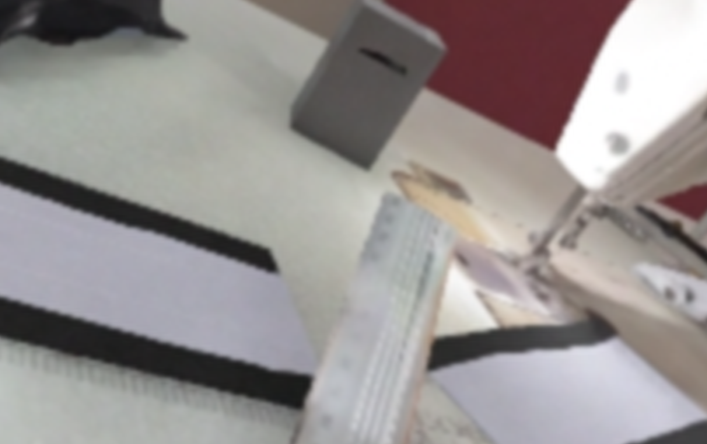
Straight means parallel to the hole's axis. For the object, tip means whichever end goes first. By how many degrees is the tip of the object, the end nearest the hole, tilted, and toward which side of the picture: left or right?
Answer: 16° to the right
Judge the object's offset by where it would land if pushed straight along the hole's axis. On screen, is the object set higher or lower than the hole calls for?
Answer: lower
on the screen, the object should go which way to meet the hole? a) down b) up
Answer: b
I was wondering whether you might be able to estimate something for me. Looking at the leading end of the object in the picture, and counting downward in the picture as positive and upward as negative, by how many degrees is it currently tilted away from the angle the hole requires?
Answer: -13°
